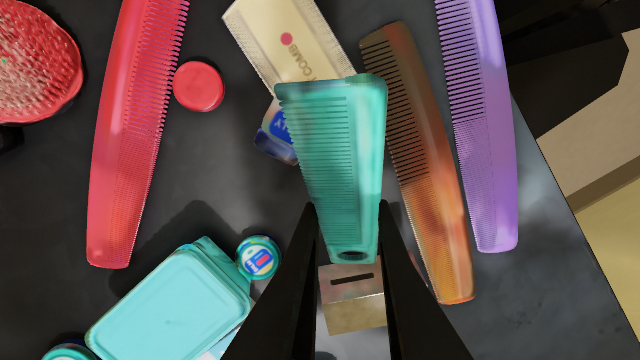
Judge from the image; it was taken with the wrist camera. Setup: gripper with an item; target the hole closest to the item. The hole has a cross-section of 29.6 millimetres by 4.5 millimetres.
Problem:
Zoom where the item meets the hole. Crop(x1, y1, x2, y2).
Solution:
crop(220, 70, 490, 340)
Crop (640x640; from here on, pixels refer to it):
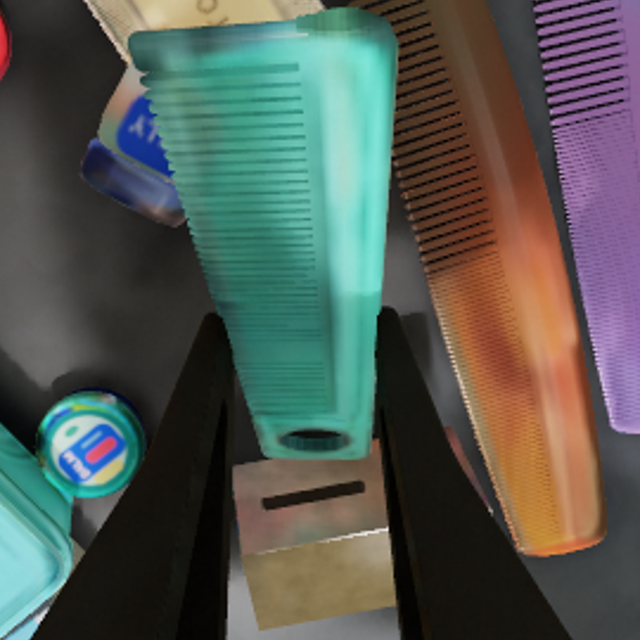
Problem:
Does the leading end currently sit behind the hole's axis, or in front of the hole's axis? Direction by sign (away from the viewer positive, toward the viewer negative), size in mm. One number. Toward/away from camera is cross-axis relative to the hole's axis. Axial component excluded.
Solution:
0.1
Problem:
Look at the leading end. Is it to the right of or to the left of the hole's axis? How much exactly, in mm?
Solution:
2.7 mm right
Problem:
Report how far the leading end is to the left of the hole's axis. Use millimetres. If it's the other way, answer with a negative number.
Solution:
-2.7
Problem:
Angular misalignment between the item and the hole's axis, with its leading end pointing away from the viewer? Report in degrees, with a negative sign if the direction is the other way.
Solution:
26
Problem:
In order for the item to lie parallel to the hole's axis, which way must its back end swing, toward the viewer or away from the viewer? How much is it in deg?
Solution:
26° away
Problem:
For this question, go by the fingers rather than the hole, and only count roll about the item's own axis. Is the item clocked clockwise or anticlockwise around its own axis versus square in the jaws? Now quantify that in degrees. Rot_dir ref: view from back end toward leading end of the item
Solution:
1° clockwise
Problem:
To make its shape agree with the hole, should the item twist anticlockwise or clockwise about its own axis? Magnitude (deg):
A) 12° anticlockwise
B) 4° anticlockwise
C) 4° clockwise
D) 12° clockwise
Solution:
A
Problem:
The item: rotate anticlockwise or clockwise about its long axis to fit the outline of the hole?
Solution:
anticlockwise
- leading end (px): [316, 453]
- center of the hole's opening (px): [313, 495]
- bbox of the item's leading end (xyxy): [265, 446, 368, 459]
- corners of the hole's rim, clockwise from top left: [260, 498], [363, 479], [367, 491], [262, 511]
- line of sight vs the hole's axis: 40°
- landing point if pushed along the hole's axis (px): [322, 493]
